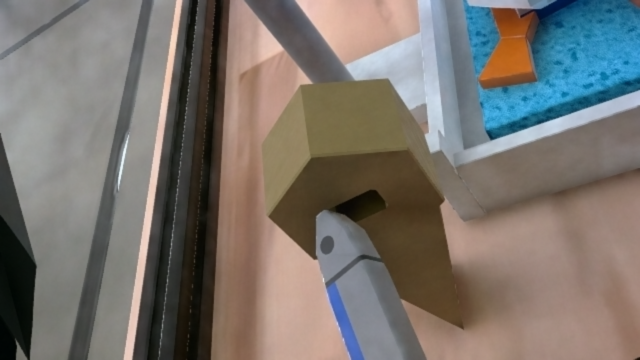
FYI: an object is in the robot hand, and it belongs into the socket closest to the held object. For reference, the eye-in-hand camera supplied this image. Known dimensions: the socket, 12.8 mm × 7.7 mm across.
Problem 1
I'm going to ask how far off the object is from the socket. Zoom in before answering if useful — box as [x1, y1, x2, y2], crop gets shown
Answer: [210, 80, 490, 360]
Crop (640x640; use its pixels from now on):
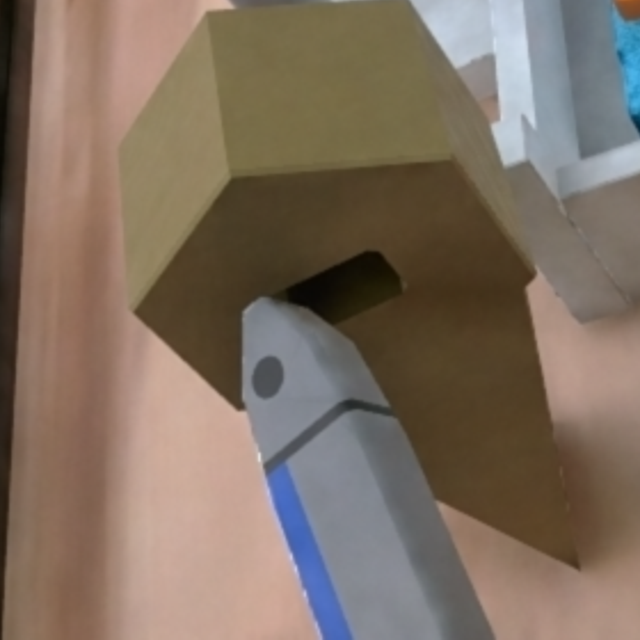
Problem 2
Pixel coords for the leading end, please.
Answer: (273, 308)
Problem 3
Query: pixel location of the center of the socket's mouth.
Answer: (335, 295)
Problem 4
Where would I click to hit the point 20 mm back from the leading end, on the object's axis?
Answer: (346, 489)
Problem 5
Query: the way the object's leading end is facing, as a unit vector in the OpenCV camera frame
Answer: [-0.31, -0.76, 0.57]
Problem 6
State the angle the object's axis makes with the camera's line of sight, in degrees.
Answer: 58.3
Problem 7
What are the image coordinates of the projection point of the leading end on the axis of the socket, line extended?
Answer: (340, 318)
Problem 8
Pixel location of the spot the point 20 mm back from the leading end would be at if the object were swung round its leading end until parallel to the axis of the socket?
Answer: (300, 484)
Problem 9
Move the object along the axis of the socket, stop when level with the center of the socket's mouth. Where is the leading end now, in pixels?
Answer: (269, 285)
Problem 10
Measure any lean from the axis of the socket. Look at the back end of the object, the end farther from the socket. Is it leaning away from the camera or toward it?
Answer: Away
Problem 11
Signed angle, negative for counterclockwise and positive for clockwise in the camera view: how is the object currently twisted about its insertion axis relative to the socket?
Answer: -17.8°
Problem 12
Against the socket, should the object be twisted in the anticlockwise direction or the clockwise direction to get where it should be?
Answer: clockwise
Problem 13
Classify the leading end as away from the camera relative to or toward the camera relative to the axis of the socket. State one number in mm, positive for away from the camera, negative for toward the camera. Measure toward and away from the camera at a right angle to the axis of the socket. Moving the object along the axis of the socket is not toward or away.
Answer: -3.1
